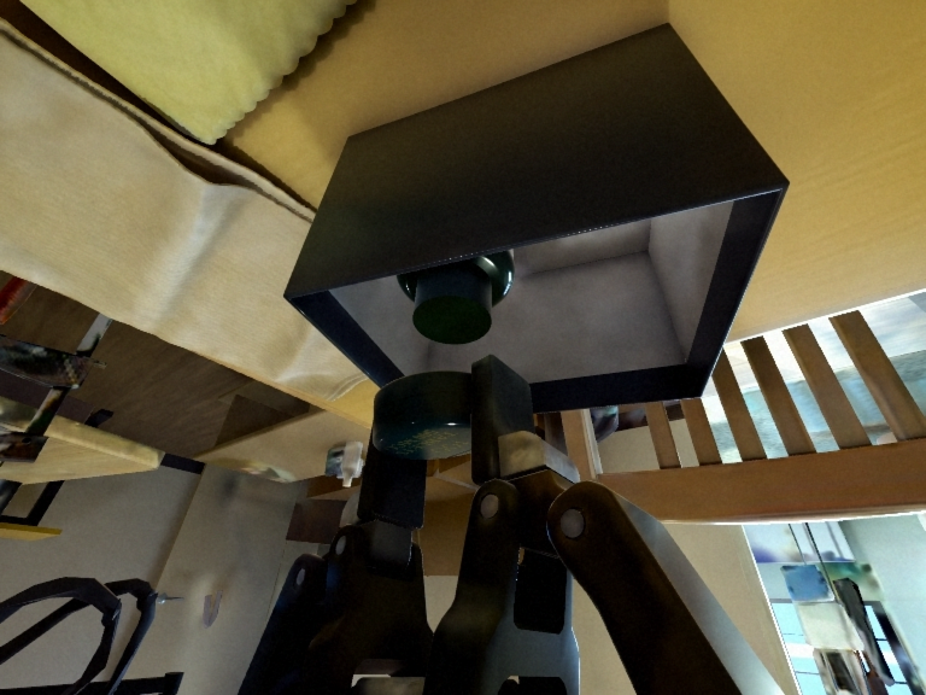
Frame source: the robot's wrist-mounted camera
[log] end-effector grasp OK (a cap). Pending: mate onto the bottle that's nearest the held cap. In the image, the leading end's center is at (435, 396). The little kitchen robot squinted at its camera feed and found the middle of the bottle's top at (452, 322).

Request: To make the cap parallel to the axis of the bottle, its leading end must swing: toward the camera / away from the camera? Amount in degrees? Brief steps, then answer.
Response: If it were straight, the cap would be seen about 64° from end-on
It's seen about 68° from end-on
Its tail end leans 68 - 64 = 4° away from the camera, so its leading end points toward the camera
So: away, 4°

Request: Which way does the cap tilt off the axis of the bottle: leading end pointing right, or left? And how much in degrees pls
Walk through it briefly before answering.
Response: Leading end at (435, 396)
10 mm back along its center line: (438, 426)
If it were straight, that would be at (433, 425)
The difference has a component of 4.8 px right
At about 3.21 px/mm, that's 4.8 / 3.21 = 1.5 mm
Its tail end leans asin(1.5 / 10) = 9° that way, so its leading end points left
So: left, 9°

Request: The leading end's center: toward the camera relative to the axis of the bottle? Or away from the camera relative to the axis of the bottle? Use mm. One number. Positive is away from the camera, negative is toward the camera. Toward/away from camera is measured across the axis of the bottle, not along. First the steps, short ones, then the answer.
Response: Leading end at (435, 396), bottle at (452, 322)
Gap along the axis ≈ 35.1 mm
Pushed straight on, it lands at (442, 312)
Its miss has a component of 8.5 px toward the camera
Scale that way ≈ 1.63 px/mm
Offset = 8.5 / 1.63 = 5.2 mm
So: -5.2

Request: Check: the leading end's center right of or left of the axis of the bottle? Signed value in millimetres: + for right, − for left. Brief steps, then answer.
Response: Leading end at (435, 396), bottle at (452, 322)
Gap along the axis ≈ 35.1 mm
Pushed straight on, it lands at (442, 312)
Its miss has a component of 9.9 px left
Scale that way ≈ 2.61 px/mm
Offset = 9.9 / 2.61 = 3.8 mm
So: -3.8

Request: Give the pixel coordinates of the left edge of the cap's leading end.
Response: (374, 401)

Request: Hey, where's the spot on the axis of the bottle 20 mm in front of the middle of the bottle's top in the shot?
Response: (449, 366)

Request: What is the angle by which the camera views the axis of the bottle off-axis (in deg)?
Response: 52°

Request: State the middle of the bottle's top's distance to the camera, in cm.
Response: 14.8 cm

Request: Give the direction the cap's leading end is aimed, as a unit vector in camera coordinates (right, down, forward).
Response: [-0.11, -0.86, 0.49]
